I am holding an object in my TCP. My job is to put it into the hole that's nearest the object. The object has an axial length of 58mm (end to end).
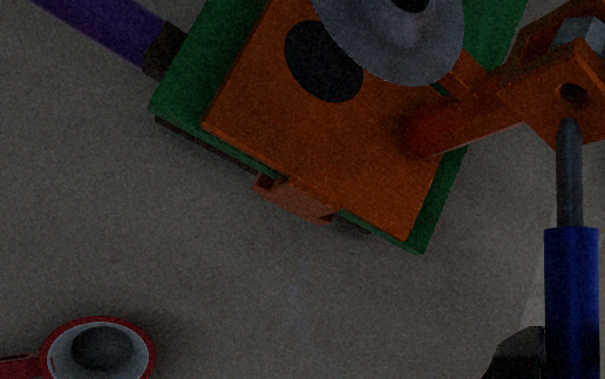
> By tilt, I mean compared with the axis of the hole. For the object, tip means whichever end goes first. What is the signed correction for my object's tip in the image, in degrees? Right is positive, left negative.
22.1°
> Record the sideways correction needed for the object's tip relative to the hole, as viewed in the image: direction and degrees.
Right, 22.1°
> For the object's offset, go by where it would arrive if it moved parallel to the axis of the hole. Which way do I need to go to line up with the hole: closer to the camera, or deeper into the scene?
Closer to the camera.
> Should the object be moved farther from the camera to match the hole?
No
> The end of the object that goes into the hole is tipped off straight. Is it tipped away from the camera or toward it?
toward
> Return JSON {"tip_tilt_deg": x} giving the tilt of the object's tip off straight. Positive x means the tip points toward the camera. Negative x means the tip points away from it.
{"tip_tilt_deg": 10.4}
